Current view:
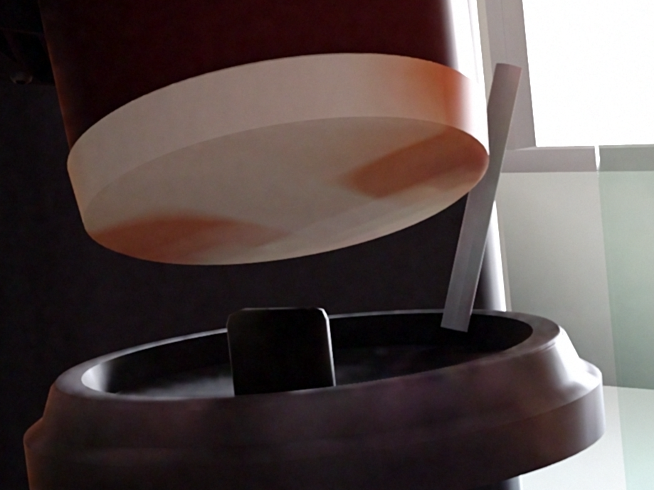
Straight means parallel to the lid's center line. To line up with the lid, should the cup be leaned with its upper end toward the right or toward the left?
Its upper end should be leaned toward the right.
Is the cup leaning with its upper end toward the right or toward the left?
Its upper end is leaning toward the left.
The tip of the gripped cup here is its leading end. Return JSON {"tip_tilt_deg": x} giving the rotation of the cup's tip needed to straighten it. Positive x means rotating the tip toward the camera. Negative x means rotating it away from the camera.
{"tip_tilt_deg": -23}
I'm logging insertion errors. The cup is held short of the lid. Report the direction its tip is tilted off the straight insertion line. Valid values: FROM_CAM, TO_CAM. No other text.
TO_CAM
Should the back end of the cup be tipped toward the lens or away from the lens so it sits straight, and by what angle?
Toward the lens, 23°
